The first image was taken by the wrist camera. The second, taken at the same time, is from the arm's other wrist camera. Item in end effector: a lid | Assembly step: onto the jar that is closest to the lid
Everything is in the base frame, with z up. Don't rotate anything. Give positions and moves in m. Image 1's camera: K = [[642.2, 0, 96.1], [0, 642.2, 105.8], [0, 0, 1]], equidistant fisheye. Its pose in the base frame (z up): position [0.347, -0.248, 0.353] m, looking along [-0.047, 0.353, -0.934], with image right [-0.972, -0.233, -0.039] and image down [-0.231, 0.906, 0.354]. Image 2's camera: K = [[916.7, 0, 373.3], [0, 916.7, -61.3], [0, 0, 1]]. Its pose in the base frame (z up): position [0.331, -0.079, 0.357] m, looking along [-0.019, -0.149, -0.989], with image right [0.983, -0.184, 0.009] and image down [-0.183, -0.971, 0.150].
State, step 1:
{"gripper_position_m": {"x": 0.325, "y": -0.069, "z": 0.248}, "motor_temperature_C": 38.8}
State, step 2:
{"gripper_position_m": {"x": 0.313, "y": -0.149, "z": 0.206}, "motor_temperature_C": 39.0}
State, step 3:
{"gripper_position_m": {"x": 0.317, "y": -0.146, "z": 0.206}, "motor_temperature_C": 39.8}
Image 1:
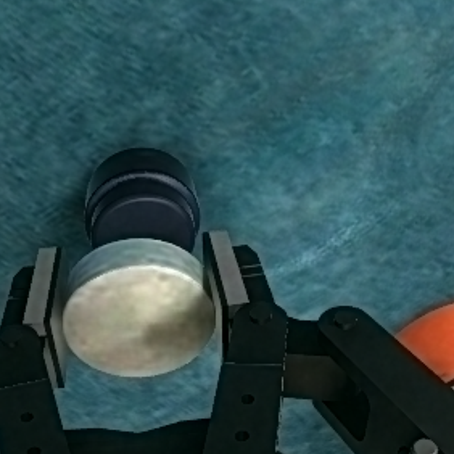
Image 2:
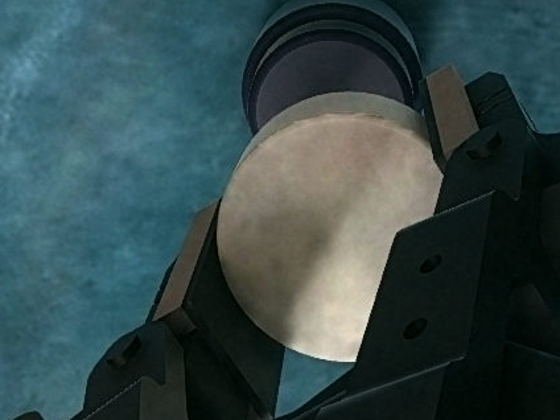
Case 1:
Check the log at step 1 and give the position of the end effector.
{"x": 0.325, "y": -0.069, "z": 0.248}
